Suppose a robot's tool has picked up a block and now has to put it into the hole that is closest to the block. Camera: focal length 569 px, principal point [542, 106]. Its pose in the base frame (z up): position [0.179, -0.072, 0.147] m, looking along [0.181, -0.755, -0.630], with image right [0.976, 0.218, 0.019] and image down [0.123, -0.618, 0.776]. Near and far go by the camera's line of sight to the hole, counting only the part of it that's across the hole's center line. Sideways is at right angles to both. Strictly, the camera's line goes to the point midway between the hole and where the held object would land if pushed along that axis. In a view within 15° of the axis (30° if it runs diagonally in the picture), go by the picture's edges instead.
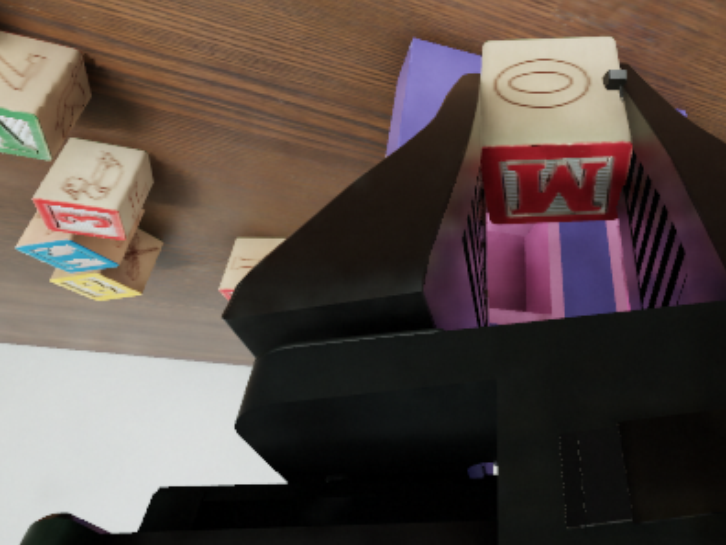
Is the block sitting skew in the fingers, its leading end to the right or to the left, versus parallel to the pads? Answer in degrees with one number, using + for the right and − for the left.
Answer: 0
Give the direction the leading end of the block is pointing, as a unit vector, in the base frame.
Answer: [0.24, -0.97, 0.03]
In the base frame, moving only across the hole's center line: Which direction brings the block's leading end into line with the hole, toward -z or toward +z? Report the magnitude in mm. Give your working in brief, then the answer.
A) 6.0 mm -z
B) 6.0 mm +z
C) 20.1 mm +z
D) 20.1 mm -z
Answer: Move to the right ≈ 3.5 mm, along [0.80, -0.16, 0.58]
Move further from the camera ≈ -4.9 mm, along [0.57, -0.11, -0.82]
z: 3.5 × 0.58 + -4.9 × -0.82 = 6.0 mm
=> B
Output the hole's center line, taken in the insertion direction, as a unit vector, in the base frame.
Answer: [-0.20, -0.98, 0.00]
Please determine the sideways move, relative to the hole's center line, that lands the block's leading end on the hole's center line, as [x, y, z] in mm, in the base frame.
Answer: [0.1, 0.0, 6.0]
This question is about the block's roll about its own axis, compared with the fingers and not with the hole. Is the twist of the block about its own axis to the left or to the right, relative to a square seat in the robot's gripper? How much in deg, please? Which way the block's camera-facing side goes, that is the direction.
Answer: 0 degrees
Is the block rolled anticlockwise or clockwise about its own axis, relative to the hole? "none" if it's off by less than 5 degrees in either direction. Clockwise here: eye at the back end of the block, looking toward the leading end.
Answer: none
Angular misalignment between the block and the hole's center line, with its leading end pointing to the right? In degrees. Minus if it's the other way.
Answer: 21
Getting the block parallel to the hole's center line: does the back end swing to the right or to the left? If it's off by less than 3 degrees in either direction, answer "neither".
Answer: Right
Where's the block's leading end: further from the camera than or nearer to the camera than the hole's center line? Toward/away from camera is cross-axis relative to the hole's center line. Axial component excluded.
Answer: Further
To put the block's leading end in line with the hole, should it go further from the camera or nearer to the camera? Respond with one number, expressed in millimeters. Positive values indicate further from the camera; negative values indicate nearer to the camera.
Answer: -4.9
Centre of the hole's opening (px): [498, 253]
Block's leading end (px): [552, 168]
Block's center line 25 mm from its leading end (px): [551, 102]
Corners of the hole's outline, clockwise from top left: [448, 194], [546, 212], [551, 315], [440, 302]
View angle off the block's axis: 34 degrees
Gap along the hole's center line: 37.5 mm
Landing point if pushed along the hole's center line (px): [498, 233]
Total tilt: 25 degrees
